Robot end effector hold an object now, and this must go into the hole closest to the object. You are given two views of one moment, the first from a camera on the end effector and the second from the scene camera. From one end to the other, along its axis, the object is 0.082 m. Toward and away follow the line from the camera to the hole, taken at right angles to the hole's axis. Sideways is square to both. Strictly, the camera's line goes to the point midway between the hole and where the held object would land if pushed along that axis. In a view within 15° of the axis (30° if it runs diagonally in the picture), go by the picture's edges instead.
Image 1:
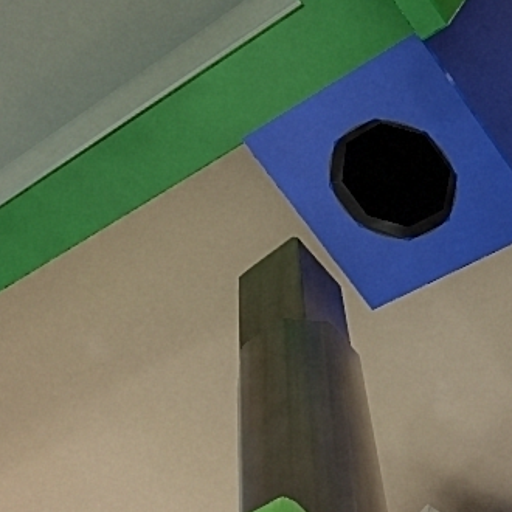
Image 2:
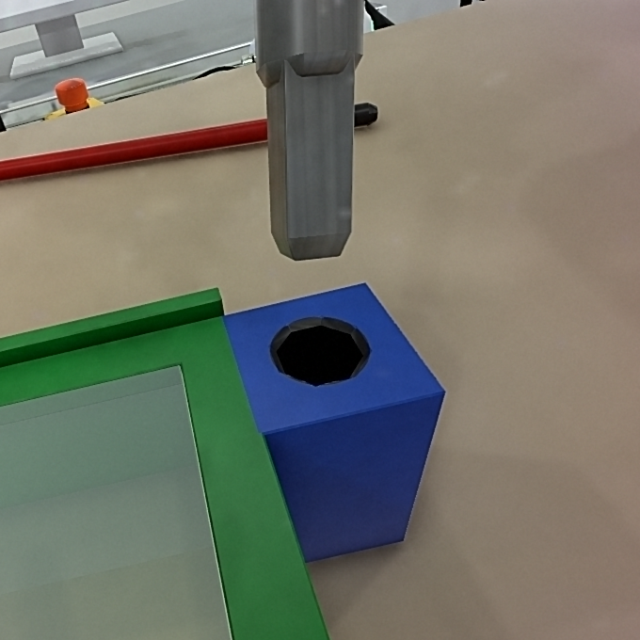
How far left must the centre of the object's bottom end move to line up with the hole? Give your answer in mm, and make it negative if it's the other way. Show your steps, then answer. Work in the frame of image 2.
Leading end at (309, 255), hole at (318, 348)
Gap along the axis ≈ 21.7 mm
Pushed straight in, it lands at (310, 369)
Its miss has a component of 8.0 px left
Scale that way ≈ 6.37 px/mm
Offset = 8.0 / 6.37 = 1.3 mm
Answer: -1.3
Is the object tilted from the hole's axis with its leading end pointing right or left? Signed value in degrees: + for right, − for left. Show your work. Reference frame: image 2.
Leading end at (309, 255)
20 mm back along its center line: (307, 83)
If it were straight, that would be at (308, 90)
The difference has a component of 1.3 px left
At about 9.59 px/mm, that's 1.3 / 9.59 = 0.1 mm
Its rear end leans asin(0.1 / 20) = 0° that way
Answer: 0
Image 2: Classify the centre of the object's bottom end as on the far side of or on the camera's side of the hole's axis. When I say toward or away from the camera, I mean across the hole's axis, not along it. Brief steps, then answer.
Image 2: leading end at (309, 255), hole at (318, 348)
Image 1: leading end at (288, 271), hole at (392, 180)
Let g be the gap along the axis, d the offset away from image 2's camera, and s the offset to the right in image 2
s ≈ -1.3 mm
In image 2 it looks 11.9 mm out along the axis: 0.71 g + 0.71 d + 0.01 s = 11.9
In image 1 it looks 14.2 mm out along the axis: 0.56 g - 0.59 d + 0.58 s = 14.2
Solving: g = 21.6 mm, d = -4.8 mm
Answer: camera's side
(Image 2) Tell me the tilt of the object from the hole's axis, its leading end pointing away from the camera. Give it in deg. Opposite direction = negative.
-25
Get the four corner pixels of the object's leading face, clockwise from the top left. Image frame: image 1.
(242, 267), (293, 229), (333, 275), (283, 312)
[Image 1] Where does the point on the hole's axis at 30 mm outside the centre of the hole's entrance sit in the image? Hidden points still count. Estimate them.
(304, 319)
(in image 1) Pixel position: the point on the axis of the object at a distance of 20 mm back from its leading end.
(297, 361)
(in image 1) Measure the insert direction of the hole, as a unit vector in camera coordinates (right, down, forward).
[0.31, -0.55, 0.77]
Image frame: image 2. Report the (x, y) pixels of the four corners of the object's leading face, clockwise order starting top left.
(275, 254), (326, 249), (347, 256), (291, 262)
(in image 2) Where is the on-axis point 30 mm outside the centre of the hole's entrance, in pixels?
(319, 176)
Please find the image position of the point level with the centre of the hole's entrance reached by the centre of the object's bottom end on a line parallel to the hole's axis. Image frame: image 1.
(352, 177)
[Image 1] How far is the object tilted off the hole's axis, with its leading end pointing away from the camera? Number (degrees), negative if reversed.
19
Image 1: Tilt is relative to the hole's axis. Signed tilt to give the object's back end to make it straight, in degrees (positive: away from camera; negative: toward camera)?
+19°
